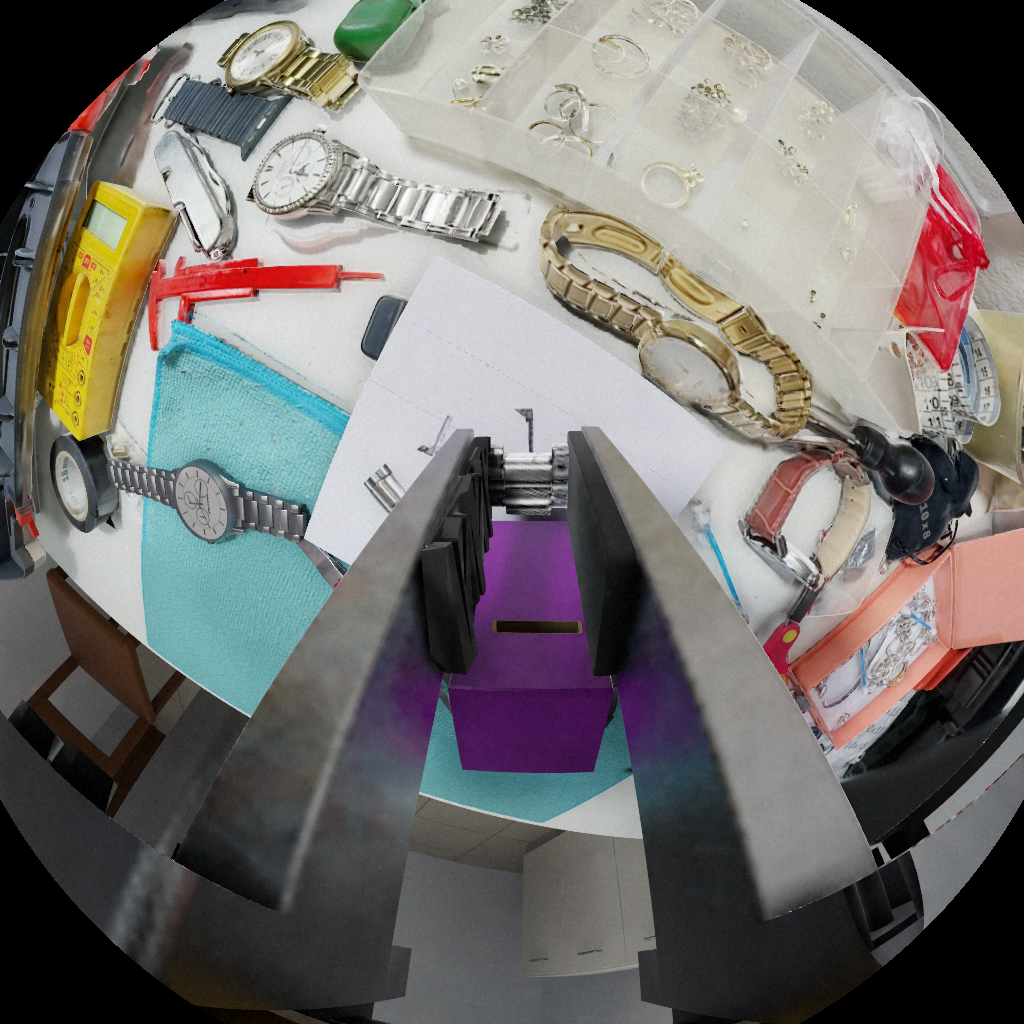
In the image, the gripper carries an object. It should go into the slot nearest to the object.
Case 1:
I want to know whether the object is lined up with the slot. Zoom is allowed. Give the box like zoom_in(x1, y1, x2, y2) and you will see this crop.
zoom_in(400, 410, 700, 710)
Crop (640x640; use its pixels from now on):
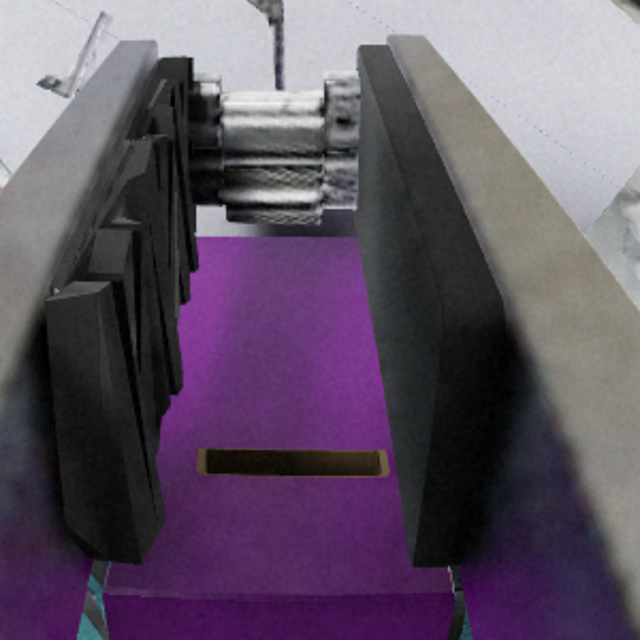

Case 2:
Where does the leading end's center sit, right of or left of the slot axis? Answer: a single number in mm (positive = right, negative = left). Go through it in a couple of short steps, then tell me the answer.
Leading end at [274, 221], slot at [292, 462]
Gap along the axis ≈ 24.0 mm
Pushed straight in, it lands at [272, 412]
Its miss has a component of 21.9 px left
Scale that way ≈ 9.03 px/mm
Offset = 21.9 / 9.03 = 2.4 mm
Final answer: -2.4

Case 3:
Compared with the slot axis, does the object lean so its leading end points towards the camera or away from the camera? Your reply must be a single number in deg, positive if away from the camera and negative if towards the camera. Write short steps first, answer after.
If it were straight, the object would be seen about 67° from end-on
It's seen about 61° from end-on
Its tail end leans 67 - 61 = 6° towards the camera, so its leading end points away from the camera
Final answer: +6

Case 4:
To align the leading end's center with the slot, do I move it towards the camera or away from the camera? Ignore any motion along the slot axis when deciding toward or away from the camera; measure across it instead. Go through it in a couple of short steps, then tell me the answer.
Leading end at [274, 221], slot at [292, 462]
Gap along the axis ≈ 24.0 mm
Pushed straight in, it lands at [272, 412]
Its miss has a component of 50.0 px away from the camera
Scale that way ≈ 5.43 px/mm
Offset = 50.0 / 5.43 = 9.2 mm
Final answer: towards
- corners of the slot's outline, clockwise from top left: [206, 448], [378, 450], [382, 475], [203, 473]
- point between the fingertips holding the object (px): [273, 135]
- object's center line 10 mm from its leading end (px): [273, 131]
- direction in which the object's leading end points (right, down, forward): [0.03, 0.88, 0.48]
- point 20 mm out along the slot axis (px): [297, 298]
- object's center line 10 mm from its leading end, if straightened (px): [275, 127]
